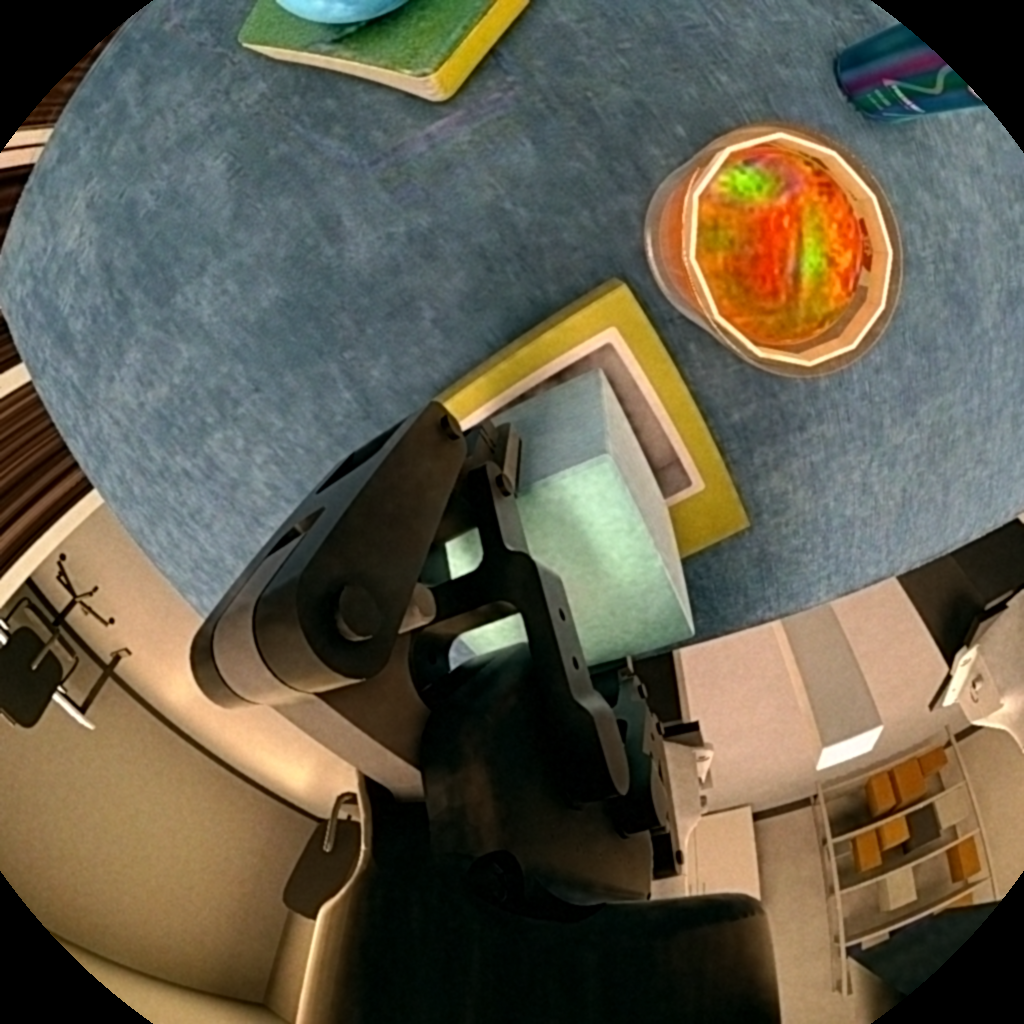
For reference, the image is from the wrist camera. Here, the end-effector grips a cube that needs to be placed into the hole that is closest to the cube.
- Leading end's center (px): (558, 475)
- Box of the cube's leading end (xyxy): [441, 363, 667, 561]
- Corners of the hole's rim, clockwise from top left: (454, 438), (609, 338), (693, 485), (552, 554)
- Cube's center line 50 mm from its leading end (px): (551, 554)
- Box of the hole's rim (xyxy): [454, 338, 693, 554]
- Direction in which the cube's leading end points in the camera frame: [0.13, -0.58, 0.81]
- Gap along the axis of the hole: 1.6 mm
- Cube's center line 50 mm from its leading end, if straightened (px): (553, 554)
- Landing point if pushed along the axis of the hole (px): (558, 474)
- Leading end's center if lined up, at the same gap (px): (578, 462)
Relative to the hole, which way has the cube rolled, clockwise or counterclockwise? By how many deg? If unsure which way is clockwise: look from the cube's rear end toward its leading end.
Clockwise, 5 deg
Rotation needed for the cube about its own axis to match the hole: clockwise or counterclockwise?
Counterclockwise
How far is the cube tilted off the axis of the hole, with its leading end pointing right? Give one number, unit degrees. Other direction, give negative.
1
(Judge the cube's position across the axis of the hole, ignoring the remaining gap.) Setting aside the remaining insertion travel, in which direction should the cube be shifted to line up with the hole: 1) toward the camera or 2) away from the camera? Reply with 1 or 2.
1
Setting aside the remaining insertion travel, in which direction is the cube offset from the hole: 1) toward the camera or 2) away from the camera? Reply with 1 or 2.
2
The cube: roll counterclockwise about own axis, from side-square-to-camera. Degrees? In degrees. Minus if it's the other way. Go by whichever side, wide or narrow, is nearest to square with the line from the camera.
32
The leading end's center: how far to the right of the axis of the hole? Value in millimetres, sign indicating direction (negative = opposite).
-8.0
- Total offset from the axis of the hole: 10.4 mm
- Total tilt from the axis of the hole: 1 deg
